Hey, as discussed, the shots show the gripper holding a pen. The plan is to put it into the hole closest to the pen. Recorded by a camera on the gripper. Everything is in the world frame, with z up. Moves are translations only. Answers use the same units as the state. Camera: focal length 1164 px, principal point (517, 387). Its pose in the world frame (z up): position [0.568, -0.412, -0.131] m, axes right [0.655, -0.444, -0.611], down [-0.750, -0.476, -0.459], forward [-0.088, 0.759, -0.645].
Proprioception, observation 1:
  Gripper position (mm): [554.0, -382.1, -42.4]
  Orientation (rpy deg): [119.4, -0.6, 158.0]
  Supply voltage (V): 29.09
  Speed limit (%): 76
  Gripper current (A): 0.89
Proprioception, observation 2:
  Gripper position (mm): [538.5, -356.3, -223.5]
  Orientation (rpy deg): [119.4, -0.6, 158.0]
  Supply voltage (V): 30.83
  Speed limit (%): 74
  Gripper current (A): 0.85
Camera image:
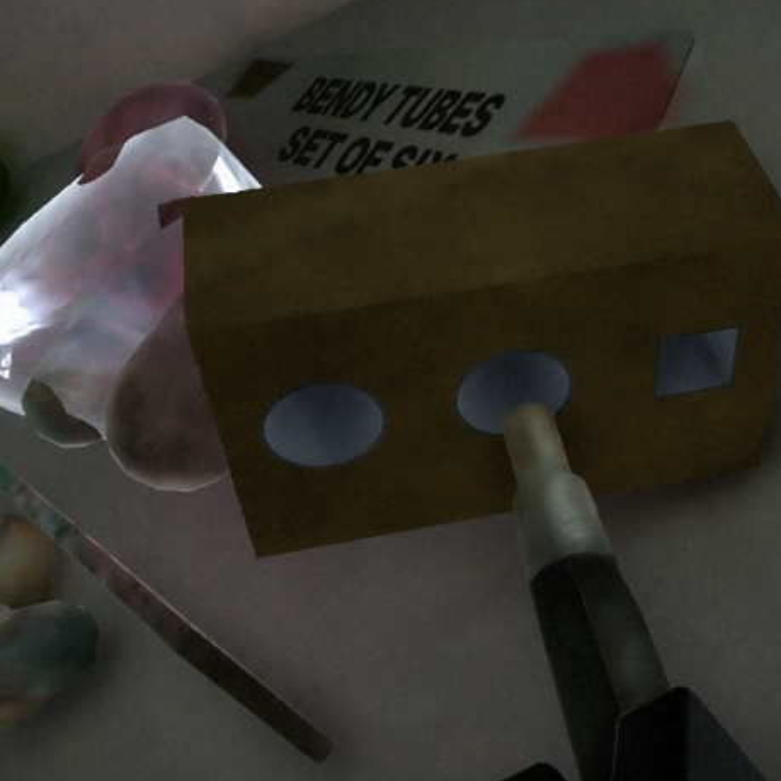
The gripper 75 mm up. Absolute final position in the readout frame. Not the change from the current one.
[538.5, -356.3, -148.5]
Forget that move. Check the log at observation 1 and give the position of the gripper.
[554.0, -382.1, -42.4]
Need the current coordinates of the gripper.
[538.5, -356.3, -223.5]
